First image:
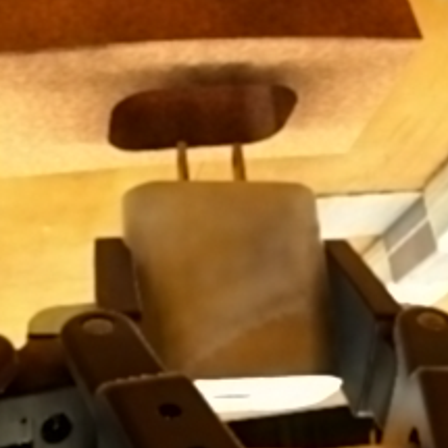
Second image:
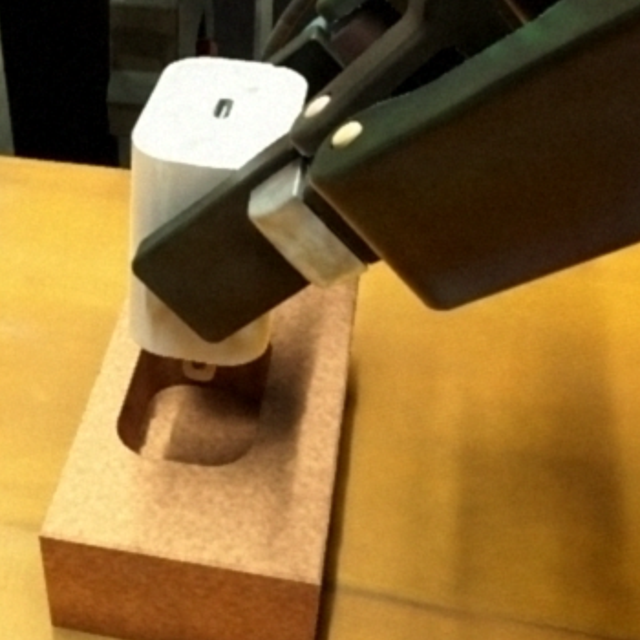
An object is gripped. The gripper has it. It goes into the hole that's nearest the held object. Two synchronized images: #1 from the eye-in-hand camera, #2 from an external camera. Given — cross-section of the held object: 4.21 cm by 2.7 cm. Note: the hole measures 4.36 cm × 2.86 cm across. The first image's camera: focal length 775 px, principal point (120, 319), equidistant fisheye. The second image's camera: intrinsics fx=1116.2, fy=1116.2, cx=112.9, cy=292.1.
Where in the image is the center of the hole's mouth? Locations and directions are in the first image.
(202, 119)

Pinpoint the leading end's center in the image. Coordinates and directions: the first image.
(208, 146)

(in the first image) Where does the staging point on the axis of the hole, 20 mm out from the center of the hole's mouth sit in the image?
(217, 196)

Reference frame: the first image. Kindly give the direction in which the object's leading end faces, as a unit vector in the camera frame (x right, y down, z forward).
[-0.04, -0.95, 0.31]

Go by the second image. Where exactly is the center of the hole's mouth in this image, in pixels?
(196, 385)

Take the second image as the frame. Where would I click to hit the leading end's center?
(204, 359)

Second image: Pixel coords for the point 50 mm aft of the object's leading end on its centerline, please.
(220, 145)

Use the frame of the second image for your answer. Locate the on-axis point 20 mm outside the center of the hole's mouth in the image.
(196, 315)

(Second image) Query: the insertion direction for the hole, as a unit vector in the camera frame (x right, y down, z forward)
[0.05, 0.76, 0.64]

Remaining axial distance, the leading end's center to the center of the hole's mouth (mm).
7.9 mm

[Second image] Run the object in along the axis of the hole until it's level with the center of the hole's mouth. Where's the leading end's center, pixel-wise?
(203, 386)

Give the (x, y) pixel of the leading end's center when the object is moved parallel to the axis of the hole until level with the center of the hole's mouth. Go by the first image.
(202, 116)

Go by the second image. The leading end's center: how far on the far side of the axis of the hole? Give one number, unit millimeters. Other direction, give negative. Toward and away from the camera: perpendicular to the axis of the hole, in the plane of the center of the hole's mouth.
-0.1

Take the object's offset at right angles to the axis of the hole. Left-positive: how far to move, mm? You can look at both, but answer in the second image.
1.5 mm

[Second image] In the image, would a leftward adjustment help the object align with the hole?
Yes

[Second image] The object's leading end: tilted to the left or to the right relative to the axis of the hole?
Left

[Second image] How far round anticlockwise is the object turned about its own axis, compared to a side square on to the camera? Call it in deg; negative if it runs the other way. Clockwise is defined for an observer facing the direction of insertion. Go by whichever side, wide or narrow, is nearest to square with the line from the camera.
-8

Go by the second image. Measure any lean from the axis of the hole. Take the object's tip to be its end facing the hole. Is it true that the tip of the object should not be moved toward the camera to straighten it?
Yes

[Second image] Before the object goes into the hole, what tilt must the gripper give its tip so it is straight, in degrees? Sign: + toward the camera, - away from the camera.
-5°
